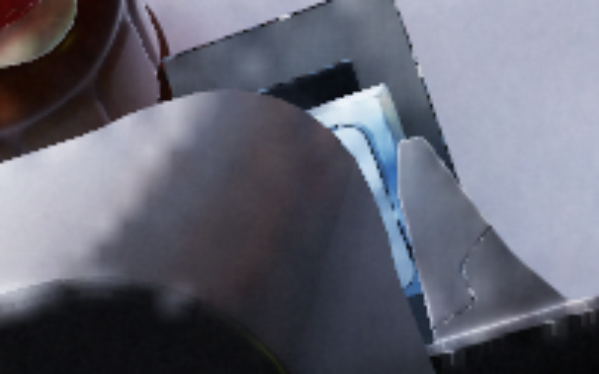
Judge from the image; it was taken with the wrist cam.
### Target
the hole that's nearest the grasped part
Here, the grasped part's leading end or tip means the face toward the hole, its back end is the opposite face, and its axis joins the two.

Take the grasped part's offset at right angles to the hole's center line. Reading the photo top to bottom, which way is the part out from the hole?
Toward the bottom
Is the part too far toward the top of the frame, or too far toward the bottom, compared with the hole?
Too far toward the bottom
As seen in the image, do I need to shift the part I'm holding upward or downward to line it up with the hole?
upward
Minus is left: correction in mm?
-7.0 mm
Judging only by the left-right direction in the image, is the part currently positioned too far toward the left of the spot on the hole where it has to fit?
No
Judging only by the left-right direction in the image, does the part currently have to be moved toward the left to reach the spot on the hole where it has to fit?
Yes
